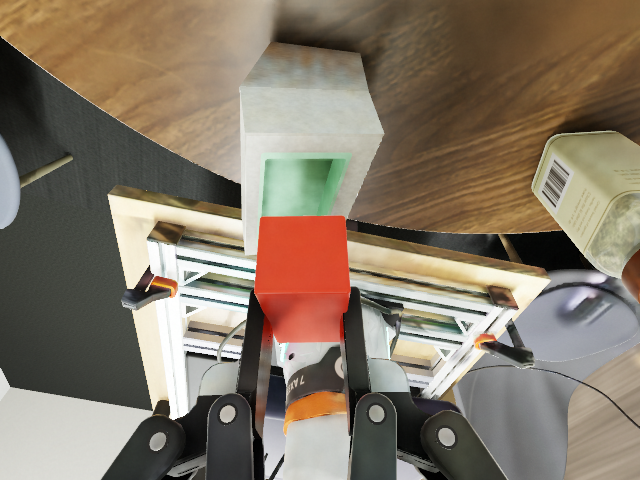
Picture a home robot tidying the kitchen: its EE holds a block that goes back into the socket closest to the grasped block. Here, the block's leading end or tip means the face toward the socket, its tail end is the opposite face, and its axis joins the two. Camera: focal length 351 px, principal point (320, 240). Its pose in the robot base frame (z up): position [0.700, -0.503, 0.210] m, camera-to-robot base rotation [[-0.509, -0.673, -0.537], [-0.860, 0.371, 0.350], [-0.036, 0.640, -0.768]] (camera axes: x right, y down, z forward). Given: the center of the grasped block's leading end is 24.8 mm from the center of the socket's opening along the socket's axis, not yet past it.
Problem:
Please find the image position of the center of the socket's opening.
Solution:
(297, 206)
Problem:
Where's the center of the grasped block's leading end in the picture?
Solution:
(306, 255)
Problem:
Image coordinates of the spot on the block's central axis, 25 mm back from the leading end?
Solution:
(305, 314)
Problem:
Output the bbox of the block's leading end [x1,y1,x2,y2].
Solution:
[259, 213, 345, 284]
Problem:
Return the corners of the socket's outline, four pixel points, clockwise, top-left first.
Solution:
(265, 158), (347, 158), (318, 238), (259, 242)
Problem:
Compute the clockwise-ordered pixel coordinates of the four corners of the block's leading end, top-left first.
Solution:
(259, 214), (345, 213), (339, 283), (279, 284)
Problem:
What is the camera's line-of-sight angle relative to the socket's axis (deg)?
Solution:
56°
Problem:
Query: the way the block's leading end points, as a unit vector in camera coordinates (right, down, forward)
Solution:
[-0.01, -0.86, 0.51]
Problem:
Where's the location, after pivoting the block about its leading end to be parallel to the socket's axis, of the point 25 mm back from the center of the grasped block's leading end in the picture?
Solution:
(317, 313)
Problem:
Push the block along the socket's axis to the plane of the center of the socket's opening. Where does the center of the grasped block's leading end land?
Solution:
(297, 206)
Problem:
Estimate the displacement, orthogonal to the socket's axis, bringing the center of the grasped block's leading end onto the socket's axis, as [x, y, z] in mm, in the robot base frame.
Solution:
[0.0, 0.2, 0.0]
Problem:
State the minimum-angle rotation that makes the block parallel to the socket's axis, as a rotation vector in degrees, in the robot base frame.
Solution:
[7, -6, 3]
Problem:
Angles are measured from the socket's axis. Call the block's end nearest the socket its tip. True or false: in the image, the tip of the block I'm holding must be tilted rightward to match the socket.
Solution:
False
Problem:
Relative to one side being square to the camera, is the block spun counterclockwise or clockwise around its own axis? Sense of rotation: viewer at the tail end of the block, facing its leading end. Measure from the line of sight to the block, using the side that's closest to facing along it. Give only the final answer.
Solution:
counterclockwise
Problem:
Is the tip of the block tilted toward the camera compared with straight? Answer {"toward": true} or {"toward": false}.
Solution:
{"toward": false}
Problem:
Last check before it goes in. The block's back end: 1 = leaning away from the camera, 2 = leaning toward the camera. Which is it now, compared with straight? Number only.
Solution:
2
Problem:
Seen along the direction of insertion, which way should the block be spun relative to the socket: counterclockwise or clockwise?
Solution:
It should be spun clockwise.
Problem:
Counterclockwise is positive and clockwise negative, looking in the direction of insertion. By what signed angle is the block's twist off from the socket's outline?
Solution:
+11°
